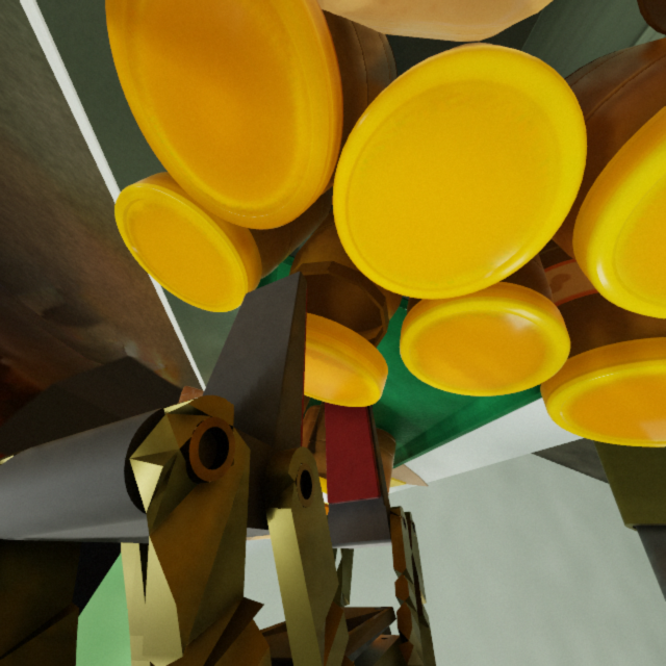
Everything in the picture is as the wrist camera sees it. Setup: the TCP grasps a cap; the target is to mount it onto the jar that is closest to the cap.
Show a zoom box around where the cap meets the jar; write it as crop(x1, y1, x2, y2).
crop(240, 210, 470, 440)
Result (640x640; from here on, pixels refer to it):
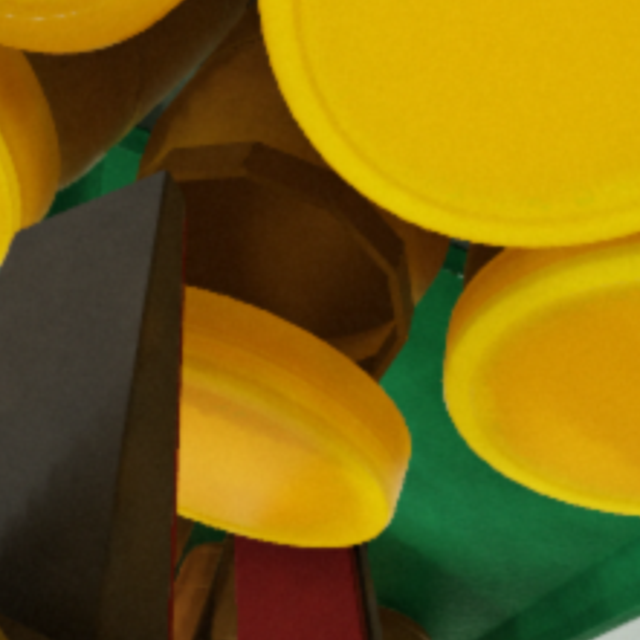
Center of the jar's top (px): [245, 306]
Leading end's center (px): [221, 405]
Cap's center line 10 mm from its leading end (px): [197, 462]
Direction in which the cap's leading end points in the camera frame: [0.32, -0.79, 0.51]
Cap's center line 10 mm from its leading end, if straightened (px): [198, 458]
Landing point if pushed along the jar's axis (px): [251, 334]

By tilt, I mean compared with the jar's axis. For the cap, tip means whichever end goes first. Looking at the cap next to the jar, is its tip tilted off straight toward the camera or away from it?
Its tip is tilted off toward the camera.

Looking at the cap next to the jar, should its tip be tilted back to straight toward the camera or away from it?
Its tip should be tilted back away from the camera.

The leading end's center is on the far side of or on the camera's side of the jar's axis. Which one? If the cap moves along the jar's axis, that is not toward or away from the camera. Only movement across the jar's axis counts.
Far side

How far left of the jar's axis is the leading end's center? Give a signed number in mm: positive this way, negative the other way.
-2.8

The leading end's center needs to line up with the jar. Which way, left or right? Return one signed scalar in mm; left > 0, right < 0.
2.8
